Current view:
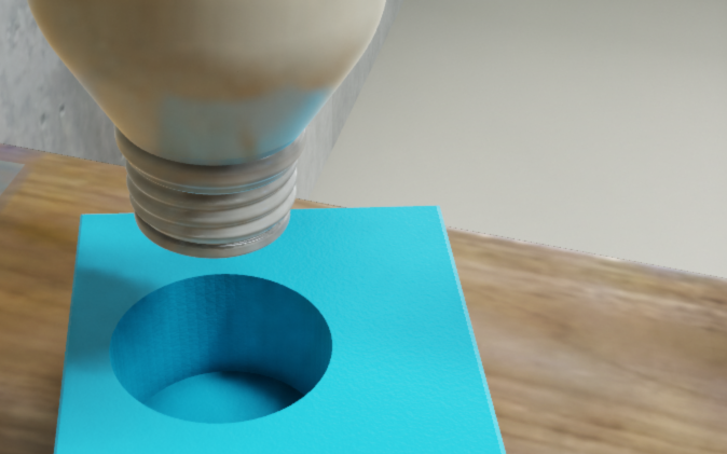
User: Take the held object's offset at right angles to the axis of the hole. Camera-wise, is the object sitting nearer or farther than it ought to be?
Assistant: farther
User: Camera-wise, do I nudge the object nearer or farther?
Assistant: nearer
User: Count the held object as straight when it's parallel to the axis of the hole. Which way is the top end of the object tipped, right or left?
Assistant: It's tipped right.
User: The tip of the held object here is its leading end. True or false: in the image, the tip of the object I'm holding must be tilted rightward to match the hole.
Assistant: True
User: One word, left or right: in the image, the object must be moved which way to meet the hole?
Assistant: right
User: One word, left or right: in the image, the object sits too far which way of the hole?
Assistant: left
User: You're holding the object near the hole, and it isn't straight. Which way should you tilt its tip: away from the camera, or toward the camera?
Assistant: away
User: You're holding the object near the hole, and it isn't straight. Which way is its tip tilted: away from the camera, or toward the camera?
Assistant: toward
